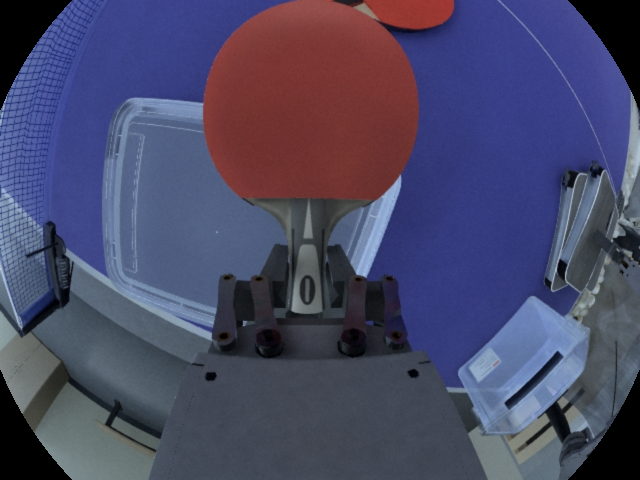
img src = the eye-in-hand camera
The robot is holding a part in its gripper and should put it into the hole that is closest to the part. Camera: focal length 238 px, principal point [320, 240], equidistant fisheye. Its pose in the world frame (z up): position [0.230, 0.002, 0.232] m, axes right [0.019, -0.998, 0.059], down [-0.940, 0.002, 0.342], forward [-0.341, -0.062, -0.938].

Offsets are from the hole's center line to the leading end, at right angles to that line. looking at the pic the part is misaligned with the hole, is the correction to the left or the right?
to the left
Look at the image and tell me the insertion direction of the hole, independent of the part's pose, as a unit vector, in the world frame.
[-1.00, 0.01, 0.00]
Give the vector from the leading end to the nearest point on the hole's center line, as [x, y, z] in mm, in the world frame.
[0.0, 2.5, -1.6]
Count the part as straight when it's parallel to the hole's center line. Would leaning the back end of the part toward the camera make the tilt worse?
Yes
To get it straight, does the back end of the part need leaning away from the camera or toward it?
Away from the camera
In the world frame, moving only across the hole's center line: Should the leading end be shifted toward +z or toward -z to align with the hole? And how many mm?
-z, 1.6 mm
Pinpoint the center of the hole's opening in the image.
[304, 314]
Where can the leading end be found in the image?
[307, 305]
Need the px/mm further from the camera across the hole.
0.6
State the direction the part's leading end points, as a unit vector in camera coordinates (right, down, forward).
[-0.04, 0.92, 0.40]
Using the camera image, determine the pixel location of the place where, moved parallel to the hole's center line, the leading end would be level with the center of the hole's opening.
[307, 315]
